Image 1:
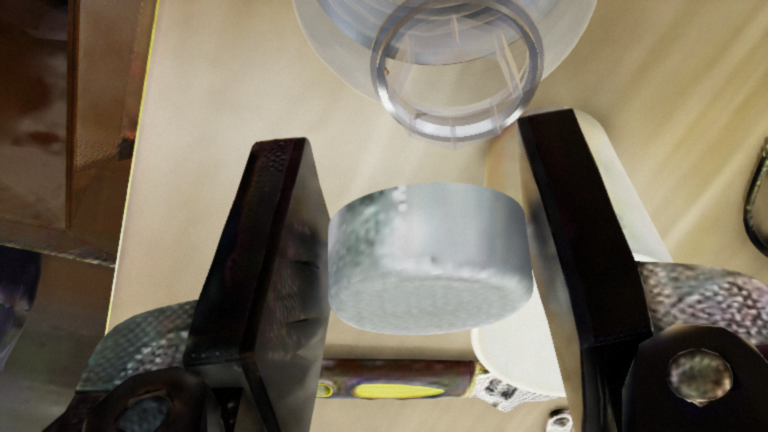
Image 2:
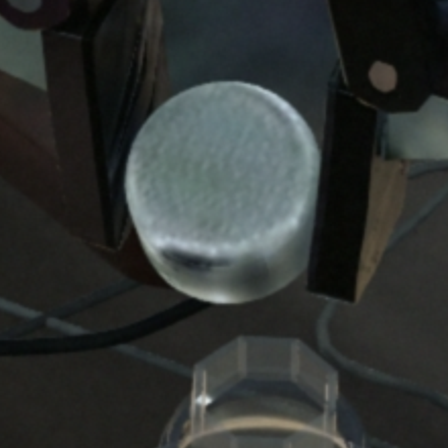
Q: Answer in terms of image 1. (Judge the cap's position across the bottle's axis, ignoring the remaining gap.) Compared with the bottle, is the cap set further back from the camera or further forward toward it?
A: Further forward

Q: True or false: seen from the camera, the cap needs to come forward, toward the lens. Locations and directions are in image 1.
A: False

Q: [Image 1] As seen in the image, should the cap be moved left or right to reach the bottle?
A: Right

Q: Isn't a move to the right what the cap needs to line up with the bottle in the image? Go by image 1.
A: Yes

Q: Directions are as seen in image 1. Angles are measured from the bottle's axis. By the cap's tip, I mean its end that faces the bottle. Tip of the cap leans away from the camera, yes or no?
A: No

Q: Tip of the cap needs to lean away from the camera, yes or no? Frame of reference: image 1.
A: Yes

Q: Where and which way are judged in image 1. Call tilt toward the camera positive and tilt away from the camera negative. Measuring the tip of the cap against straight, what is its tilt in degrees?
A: +23°
